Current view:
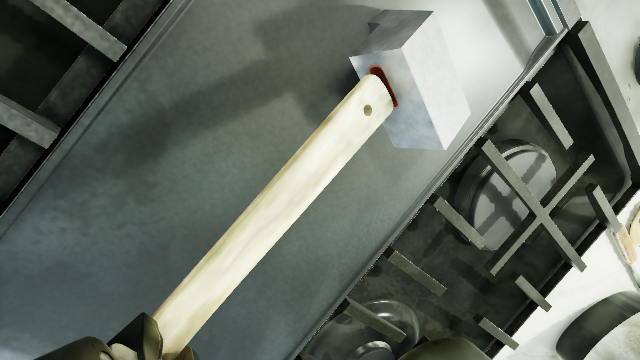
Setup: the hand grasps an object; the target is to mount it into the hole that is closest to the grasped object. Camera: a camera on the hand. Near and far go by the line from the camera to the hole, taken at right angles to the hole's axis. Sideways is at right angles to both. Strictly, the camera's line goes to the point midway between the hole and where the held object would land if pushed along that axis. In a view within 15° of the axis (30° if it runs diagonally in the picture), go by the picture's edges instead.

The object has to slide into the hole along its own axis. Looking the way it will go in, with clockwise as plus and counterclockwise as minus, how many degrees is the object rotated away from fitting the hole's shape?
-6°

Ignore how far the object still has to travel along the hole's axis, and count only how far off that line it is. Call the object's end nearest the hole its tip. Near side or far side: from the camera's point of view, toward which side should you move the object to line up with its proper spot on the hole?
Far side

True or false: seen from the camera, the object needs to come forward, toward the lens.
False

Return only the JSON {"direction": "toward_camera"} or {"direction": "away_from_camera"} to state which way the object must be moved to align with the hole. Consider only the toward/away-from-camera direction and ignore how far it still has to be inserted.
{"direction": "away_from_camera"}
